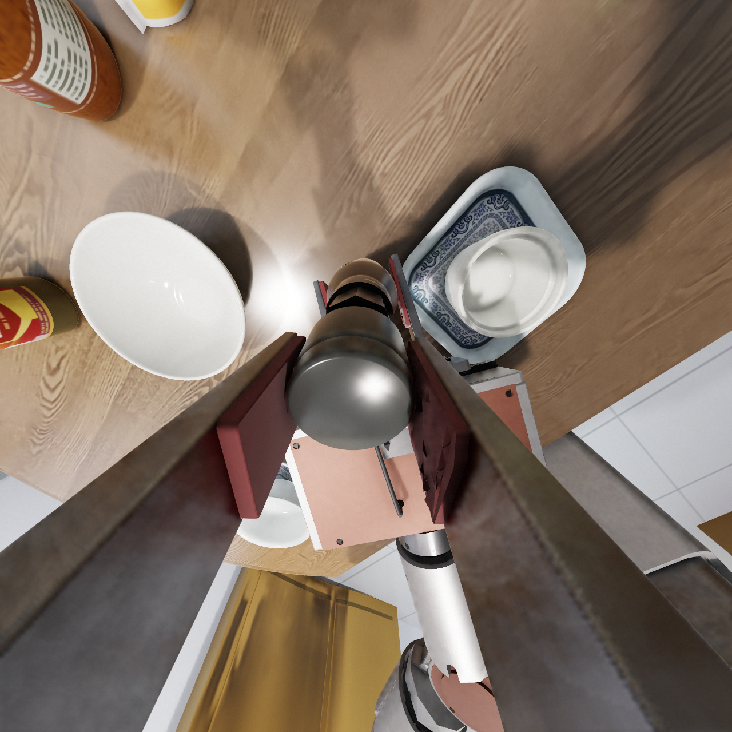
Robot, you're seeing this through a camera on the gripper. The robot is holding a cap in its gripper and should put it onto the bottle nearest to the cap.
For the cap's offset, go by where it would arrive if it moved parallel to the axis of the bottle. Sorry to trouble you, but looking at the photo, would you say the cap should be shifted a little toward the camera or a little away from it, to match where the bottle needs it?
toward
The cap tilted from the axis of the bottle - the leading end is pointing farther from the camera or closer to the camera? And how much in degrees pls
7 degrees closer
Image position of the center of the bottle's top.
(357, 334)
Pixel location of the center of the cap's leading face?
(355, 353)
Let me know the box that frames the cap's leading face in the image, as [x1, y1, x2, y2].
[307, 306, 403, 391]
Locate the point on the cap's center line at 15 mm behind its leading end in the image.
(353, 380)
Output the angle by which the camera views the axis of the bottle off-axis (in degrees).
17
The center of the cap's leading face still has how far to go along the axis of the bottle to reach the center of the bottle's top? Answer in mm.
7 mm
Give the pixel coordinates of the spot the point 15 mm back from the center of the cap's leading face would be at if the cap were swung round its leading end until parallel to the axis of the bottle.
(352, 374)
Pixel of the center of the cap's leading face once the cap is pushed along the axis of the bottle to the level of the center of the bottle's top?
(356, 346)
